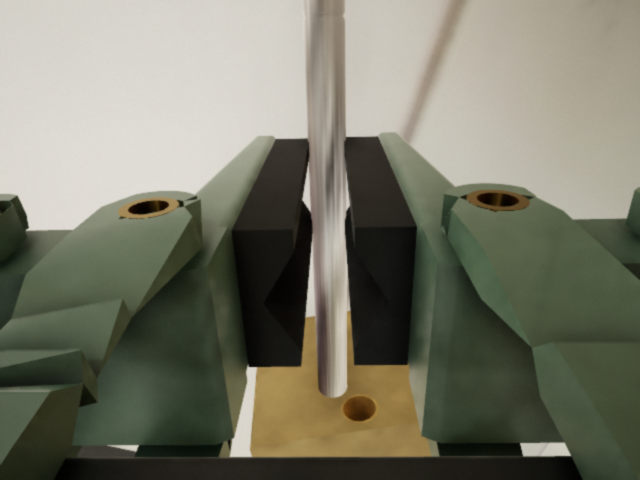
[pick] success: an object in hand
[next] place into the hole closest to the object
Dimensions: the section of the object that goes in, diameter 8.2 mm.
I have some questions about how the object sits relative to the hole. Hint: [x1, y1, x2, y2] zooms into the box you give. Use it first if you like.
[240, 280, 410, 450]
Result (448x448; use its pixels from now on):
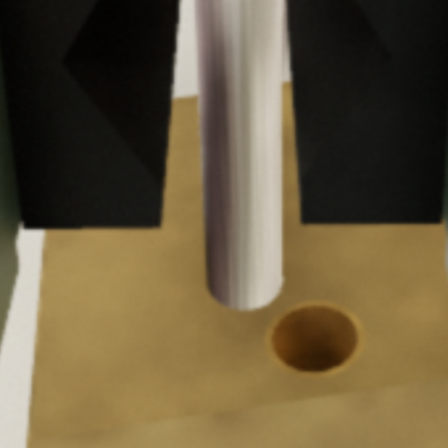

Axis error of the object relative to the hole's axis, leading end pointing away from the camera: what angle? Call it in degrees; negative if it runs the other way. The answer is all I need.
1

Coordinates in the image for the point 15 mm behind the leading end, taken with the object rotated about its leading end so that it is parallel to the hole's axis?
(227, 173)

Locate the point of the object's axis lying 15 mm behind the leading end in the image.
(241, 173)

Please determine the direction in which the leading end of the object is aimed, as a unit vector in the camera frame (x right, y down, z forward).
[0.03, 0.90, 0.44]

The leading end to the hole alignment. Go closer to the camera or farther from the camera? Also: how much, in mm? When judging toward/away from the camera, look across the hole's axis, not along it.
1.4 mm closer

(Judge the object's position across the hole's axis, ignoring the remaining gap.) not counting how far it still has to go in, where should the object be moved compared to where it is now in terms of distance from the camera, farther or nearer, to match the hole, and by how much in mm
nearer, 1.4 mm

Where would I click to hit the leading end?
(244, 283)

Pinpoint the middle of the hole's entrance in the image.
(314, 338)

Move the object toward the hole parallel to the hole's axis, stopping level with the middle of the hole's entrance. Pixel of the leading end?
(251, 336)

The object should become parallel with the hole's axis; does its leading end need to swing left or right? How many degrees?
5° right

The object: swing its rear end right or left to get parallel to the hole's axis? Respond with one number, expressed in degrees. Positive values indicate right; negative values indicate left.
-5

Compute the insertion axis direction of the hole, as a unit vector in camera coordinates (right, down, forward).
[0.12, 0.90, 0.43]

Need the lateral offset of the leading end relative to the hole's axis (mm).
7.0
